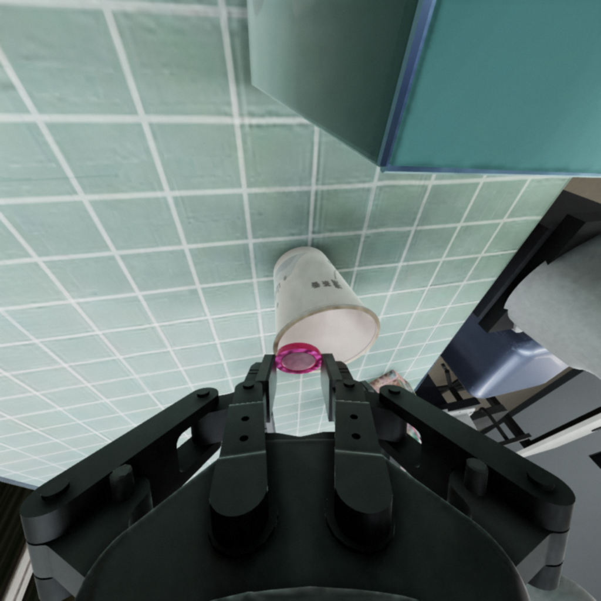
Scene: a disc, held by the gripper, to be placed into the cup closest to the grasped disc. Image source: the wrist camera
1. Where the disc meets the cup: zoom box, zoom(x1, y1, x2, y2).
zoom(110, 140, 450, 480)
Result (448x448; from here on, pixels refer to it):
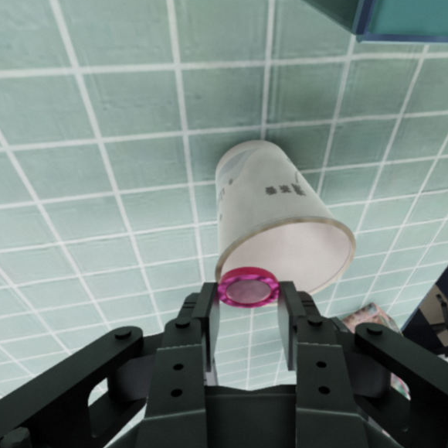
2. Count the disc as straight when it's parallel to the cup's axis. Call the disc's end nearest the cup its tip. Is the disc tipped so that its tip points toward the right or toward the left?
Its tip points toward the right.
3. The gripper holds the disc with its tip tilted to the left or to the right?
The tip is tilted to the right.
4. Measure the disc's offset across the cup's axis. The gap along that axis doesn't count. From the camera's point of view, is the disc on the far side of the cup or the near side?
The near side
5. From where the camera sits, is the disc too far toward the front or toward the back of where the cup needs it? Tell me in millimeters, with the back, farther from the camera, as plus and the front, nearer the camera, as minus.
-7.4 mm
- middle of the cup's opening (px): [288, 267]
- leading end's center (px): [248, 281]
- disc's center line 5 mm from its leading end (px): [248, 290]
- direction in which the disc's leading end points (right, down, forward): [-0.02, -0.70, 0.71]
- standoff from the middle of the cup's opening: 5.5 mm
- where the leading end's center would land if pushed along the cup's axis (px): [246, 272]
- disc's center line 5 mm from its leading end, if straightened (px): [250, 290]
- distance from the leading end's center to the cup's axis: 22.0 mm
